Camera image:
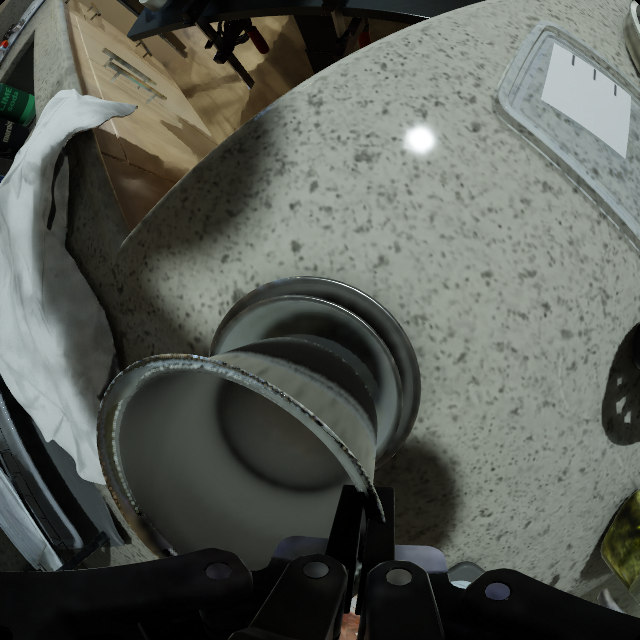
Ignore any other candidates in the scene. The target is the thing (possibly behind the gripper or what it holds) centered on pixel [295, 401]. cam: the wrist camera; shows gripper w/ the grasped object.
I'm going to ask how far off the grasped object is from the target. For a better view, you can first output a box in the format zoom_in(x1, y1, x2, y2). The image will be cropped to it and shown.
zoom_in(110, 220, 500, 610)
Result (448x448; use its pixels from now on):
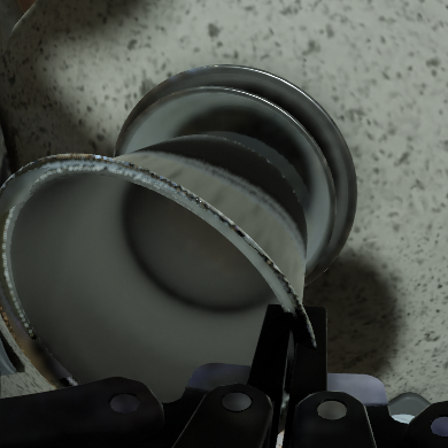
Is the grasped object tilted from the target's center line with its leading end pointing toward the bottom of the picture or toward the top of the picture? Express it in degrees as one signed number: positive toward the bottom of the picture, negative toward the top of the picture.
1
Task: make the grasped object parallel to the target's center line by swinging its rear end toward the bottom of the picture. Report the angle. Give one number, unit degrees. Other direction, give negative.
1
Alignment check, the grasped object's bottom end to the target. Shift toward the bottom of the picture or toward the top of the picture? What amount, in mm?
9 mm up
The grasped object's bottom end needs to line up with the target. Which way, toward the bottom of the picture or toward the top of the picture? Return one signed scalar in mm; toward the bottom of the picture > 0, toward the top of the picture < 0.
-9
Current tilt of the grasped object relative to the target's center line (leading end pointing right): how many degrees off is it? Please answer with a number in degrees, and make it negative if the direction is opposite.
1
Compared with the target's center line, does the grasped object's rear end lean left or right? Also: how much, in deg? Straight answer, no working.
1 deg left
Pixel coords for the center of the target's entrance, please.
(213, 207)
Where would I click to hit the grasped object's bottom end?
(207, 230)
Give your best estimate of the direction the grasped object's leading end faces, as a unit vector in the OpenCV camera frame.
[0.23, -0.10, 0.97]
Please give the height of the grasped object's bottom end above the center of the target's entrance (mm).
6
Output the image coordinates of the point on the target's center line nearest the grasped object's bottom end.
(209, 212)
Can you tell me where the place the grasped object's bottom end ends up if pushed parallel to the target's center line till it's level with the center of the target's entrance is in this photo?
(211, 225)
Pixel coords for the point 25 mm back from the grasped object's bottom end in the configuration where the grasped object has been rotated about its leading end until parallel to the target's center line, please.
(189, 256)
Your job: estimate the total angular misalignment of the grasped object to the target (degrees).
1
